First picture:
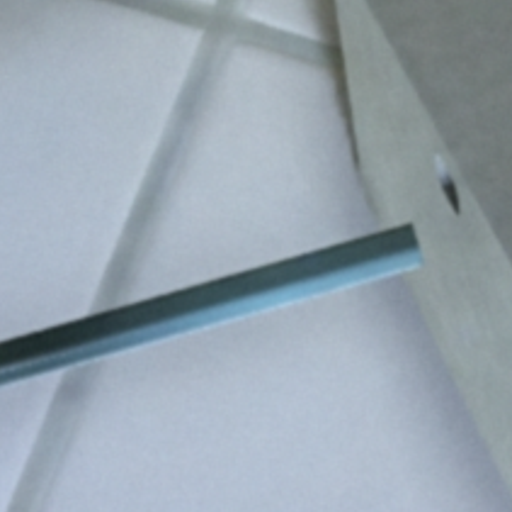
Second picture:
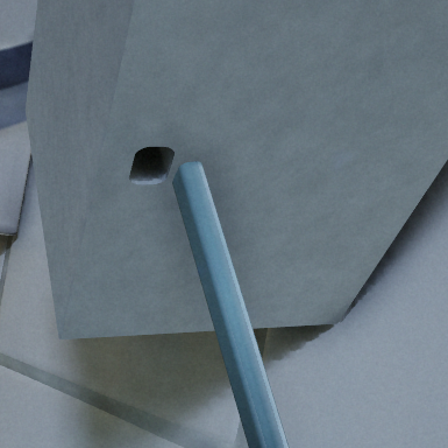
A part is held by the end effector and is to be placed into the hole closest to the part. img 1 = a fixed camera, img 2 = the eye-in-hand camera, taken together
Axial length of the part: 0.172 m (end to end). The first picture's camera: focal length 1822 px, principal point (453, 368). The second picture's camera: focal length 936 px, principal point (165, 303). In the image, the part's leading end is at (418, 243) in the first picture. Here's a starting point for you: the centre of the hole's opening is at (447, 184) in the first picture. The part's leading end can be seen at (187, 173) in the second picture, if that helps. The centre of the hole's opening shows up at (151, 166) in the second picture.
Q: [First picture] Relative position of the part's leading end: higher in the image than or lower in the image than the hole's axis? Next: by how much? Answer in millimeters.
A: lower, 4.5 mm

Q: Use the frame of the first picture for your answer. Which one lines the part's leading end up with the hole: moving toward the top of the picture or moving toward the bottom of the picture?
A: up

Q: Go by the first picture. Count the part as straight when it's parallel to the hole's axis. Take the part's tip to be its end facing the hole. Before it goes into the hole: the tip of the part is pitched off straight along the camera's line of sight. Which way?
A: Toward the lens

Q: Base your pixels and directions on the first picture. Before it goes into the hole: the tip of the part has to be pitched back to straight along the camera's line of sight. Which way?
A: Away from the lens

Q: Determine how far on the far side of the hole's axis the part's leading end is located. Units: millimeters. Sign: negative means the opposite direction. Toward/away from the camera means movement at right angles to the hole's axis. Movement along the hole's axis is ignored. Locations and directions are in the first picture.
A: -1.4

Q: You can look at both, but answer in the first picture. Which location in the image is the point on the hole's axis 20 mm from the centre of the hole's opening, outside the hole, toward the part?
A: (250, 248)

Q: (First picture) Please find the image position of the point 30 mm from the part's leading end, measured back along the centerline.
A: (115, 331)

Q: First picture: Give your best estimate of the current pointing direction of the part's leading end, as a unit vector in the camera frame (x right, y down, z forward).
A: [0.96, -0.28, 0.03]

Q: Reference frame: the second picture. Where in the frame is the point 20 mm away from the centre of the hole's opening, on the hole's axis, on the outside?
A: (188, 323)

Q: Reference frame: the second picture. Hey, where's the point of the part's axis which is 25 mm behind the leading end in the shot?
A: (255, 402)

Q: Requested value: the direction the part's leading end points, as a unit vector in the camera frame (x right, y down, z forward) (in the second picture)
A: [-0.24, -0.89, 0.38]

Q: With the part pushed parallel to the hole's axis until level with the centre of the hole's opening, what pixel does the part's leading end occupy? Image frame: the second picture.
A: (178, 138)

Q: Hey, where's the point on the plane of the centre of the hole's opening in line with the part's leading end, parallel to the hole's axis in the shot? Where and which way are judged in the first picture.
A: (464, 228)

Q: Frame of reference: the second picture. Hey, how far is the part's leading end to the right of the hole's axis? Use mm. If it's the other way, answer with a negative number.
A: 3.4
